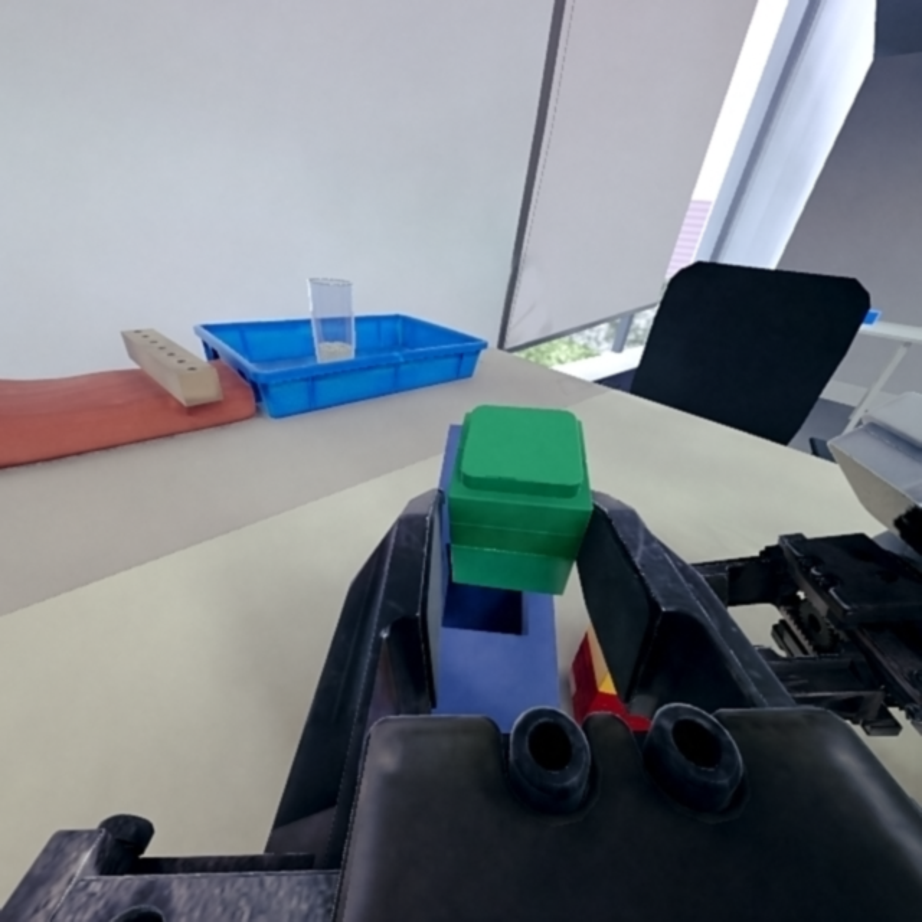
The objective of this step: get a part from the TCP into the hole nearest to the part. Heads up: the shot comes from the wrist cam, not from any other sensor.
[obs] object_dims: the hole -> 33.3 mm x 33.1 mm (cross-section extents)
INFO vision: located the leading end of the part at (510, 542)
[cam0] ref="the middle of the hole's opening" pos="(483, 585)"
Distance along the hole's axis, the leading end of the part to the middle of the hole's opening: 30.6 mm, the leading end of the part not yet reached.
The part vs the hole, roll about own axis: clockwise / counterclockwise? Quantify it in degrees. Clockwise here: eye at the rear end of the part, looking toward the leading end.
clockwise, 2 degrees
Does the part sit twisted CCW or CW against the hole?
It sits twisted 2° CW.
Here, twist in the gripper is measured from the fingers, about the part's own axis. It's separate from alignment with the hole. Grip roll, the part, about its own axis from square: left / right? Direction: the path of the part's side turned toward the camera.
left
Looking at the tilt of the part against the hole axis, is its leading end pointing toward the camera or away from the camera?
toward
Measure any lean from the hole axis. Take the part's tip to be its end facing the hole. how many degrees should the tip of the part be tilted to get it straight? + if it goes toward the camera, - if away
-4°
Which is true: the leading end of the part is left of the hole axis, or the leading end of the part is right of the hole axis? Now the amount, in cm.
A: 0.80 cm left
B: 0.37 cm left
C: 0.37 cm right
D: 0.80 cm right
D
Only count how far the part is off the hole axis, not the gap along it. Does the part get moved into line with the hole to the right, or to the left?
left
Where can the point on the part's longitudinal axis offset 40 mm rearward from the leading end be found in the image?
(521, 449)
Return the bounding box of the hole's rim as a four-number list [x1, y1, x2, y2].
[433, 543, 528, 635]
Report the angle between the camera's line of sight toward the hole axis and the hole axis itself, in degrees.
24 degrees
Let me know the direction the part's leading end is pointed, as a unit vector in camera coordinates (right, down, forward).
[0.02, 0.72, 0.69]
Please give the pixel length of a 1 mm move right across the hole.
2.7
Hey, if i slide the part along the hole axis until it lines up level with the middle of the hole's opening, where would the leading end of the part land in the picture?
(505, 584)
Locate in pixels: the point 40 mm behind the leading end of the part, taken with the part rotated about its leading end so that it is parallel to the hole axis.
(521, 457)
